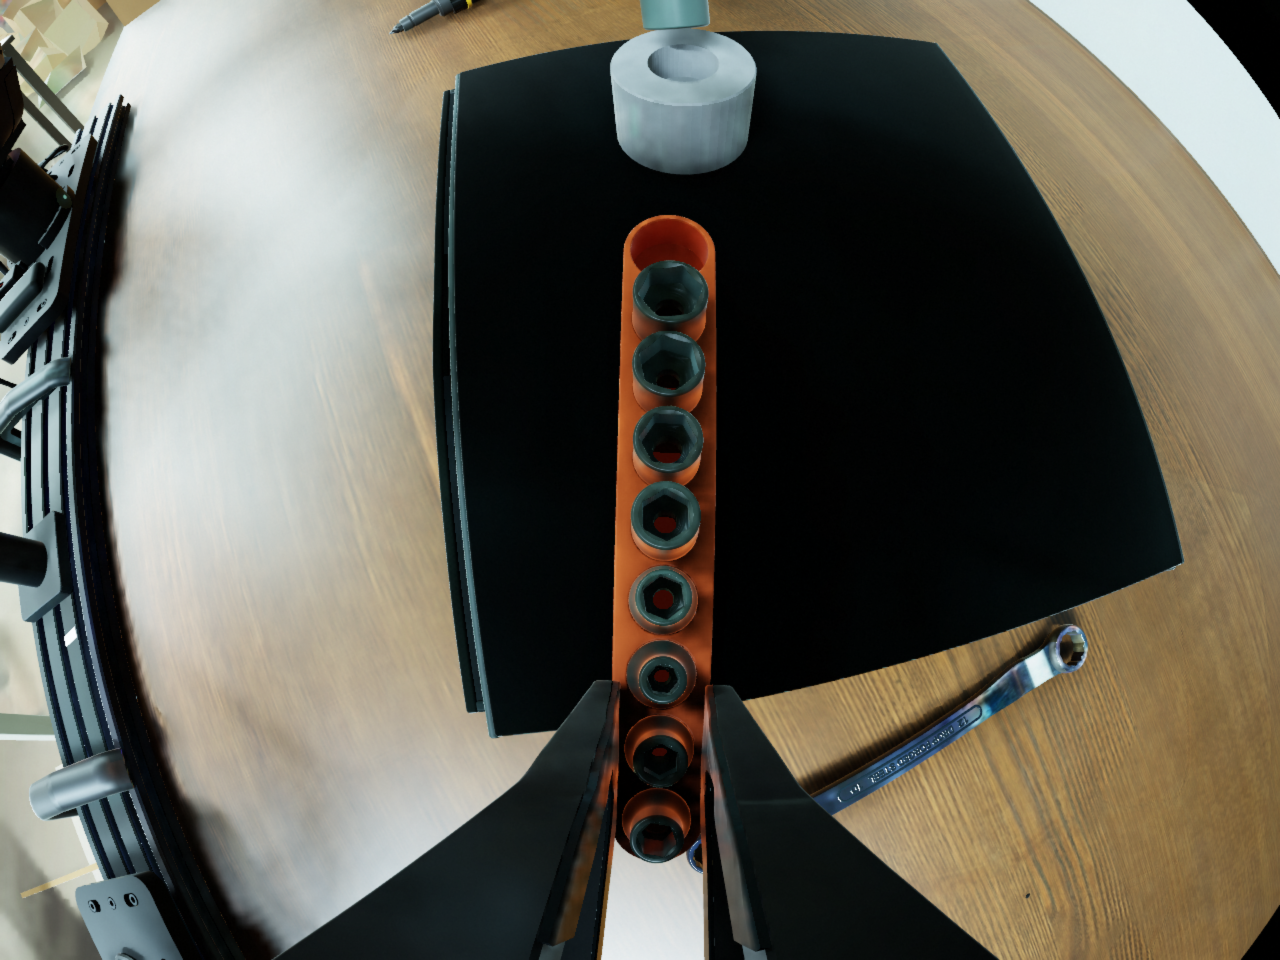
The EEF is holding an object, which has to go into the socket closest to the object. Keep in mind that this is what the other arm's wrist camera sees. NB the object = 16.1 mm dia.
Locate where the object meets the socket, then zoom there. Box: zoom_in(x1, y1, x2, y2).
zoom_in(600, 0, 750, 150)
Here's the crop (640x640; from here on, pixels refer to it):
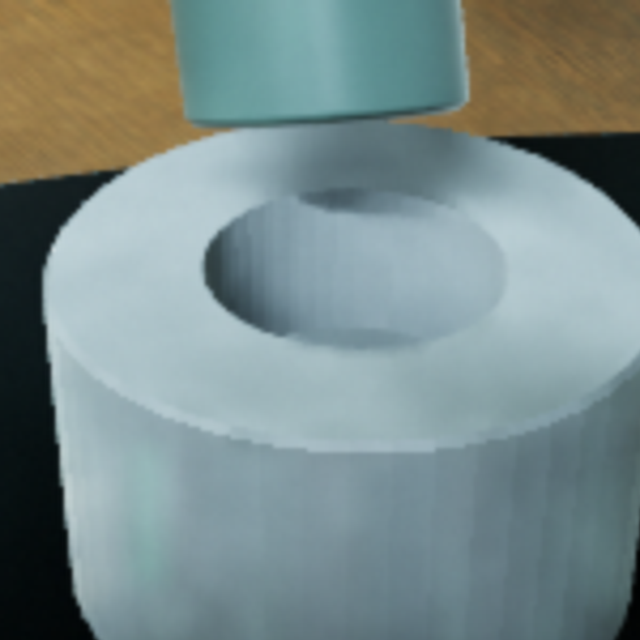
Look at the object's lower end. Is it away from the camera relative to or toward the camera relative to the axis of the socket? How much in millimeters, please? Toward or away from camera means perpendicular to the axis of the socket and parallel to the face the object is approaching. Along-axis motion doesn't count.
toward, 0.7 mm
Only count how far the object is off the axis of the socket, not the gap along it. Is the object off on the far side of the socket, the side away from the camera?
No
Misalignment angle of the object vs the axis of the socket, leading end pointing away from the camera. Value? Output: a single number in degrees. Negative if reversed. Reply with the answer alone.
-26
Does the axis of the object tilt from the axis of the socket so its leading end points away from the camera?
no
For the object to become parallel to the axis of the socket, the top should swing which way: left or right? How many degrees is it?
right, 6°
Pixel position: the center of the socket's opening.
(355, 265)
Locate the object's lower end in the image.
(327, 117)
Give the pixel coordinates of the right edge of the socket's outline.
(509, 270)
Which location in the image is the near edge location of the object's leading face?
(319, 129)
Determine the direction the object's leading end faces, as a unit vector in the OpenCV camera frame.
[0.12, 0.66, 0.74]
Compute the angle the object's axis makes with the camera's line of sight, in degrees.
85°
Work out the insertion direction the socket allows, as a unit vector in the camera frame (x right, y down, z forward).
[0.04, 0.26, 0.96]
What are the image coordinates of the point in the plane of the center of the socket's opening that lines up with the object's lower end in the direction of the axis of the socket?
(327, 271)
